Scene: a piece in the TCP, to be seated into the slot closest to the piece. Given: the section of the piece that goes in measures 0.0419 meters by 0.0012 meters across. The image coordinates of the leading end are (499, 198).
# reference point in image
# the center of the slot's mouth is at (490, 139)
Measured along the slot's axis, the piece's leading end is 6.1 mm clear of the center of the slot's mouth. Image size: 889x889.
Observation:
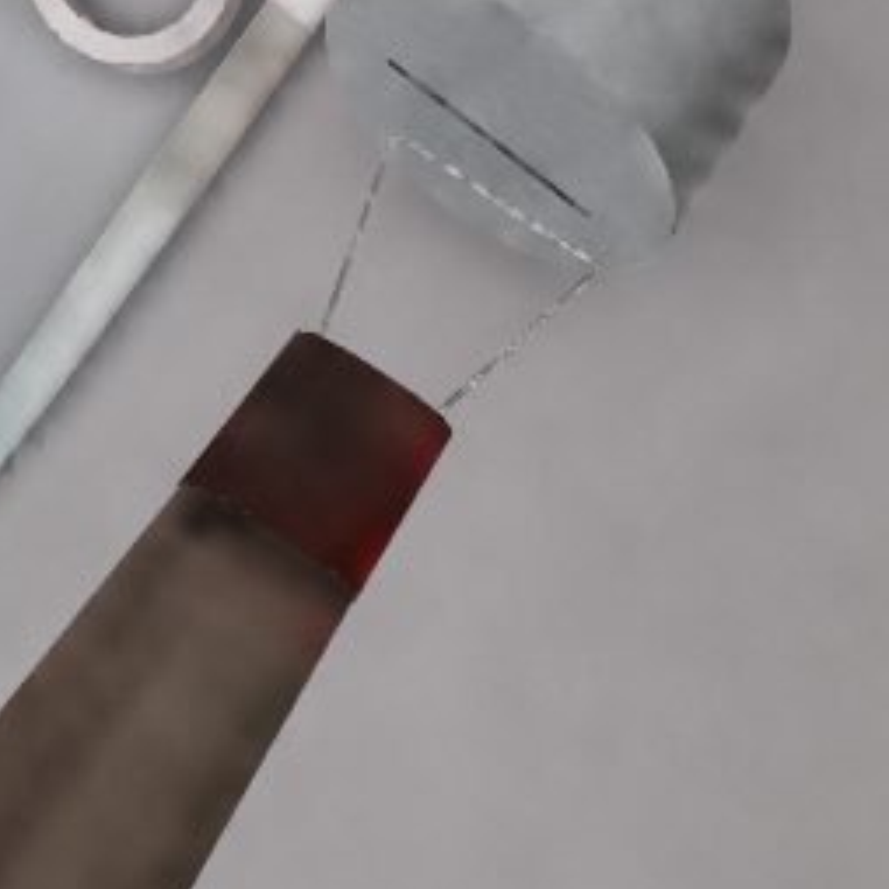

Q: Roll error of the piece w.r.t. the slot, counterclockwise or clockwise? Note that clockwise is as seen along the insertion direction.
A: Counterclockwise
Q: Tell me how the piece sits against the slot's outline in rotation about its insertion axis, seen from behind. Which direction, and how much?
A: Counterclockwise, 5 degrees
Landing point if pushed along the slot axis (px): (518, 171)
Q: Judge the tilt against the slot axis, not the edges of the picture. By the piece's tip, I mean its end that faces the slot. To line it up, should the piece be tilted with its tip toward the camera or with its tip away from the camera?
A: Tilt it 23° with its tip toward the camera.
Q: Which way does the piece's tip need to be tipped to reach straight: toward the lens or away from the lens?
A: Toward the lens, by 23°.
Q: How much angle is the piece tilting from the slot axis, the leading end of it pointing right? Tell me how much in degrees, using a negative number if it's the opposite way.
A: -1
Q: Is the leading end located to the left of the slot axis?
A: No
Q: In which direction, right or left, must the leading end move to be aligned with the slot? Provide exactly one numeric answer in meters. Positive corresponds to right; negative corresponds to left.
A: -0.007
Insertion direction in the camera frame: [0.56, -0.79, 0.24]
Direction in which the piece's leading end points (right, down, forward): [0.43, -0.68, 0.60]
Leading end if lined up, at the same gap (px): (470, 166)
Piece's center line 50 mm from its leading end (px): (365, 394)
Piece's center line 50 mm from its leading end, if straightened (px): (330, 432)
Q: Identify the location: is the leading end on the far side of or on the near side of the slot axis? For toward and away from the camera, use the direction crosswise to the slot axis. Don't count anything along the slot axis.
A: Far side
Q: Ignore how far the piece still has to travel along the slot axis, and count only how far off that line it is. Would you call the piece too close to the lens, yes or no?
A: No
